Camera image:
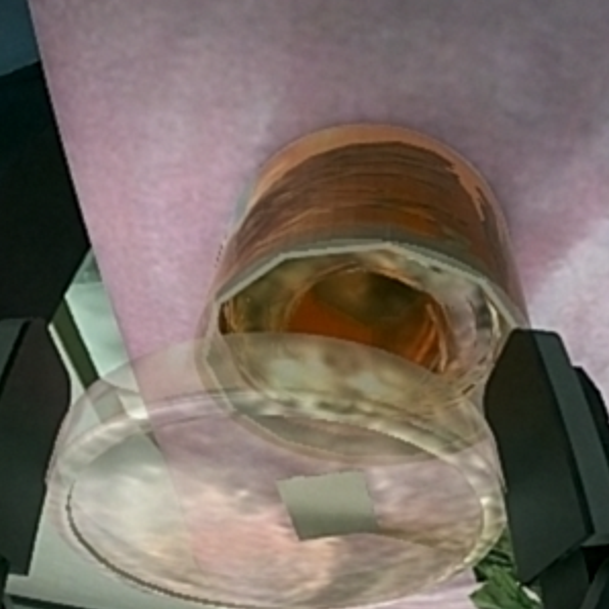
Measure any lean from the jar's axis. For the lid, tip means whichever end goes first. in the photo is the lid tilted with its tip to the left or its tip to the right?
left

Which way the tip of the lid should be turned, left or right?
It should be turned to the right.

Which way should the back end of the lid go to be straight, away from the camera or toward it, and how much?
Away from the camera, 4 degrees.

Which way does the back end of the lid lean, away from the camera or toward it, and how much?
Toward the camera, 4 degrees.

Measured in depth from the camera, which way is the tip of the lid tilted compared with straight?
Away from the camera

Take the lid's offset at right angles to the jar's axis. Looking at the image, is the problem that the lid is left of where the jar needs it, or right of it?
It's left of it.

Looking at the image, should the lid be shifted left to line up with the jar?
No

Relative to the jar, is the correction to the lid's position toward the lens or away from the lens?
Away from the lens

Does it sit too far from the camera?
No.
